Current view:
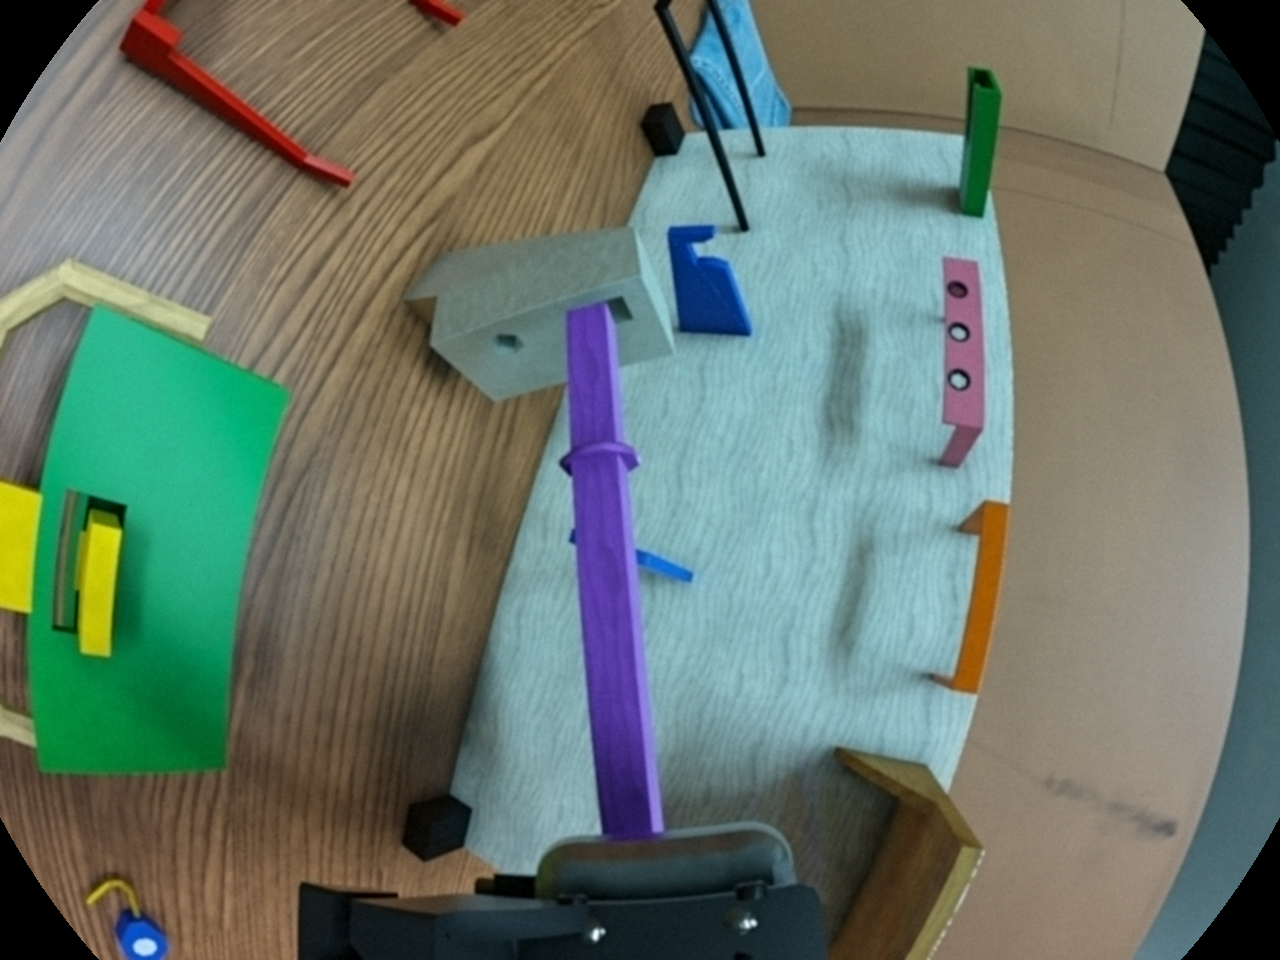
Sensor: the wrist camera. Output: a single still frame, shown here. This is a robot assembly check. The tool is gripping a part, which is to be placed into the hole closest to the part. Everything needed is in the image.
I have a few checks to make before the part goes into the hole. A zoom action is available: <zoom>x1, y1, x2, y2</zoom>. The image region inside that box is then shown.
<zoom>440, 210, 690, 460</zoom>
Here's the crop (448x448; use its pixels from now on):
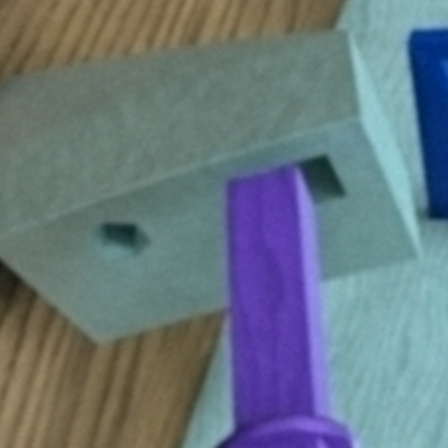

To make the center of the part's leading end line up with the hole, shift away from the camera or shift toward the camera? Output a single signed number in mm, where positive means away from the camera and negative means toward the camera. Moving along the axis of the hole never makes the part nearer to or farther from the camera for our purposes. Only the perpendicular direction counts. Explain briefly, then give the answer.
Leading end at (270, 193), hole at (303, 184)
Gap along the axis ≈ 10.5 mm
Pushed straight in, it lands at (268, 154)
Its miss has a component of 33.2 px toward the camera
Scale that way ≈ 3.16 px/mm
Offset = 33.2 / 3.16 = 10.5 mm
Answer: 10.5

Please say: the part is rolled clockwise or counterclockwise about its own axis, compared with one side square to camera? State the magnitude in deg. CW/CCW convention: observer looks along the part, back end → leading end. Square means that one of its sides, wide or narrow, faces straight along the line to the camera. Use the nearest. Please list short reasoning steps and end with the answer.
Across its leading end, its midline runs from (236, 200) to (305, 185)
Square to the camera, that would run from (234, 195) to (306, 191)
So it's rolled about 13° counterclockwise
Answer: counterclockwise, 13 degrees
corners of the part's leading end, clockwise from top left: (225, 179), (296, 163), (313, 206), (246, 220)
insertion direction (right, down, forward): [-0.10, -0.93, 0.36]
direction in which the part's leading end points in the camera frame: [-0.09, -0.94, 0.34]
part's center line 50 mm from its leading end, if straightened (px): (285, 422)
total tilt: 1 degree
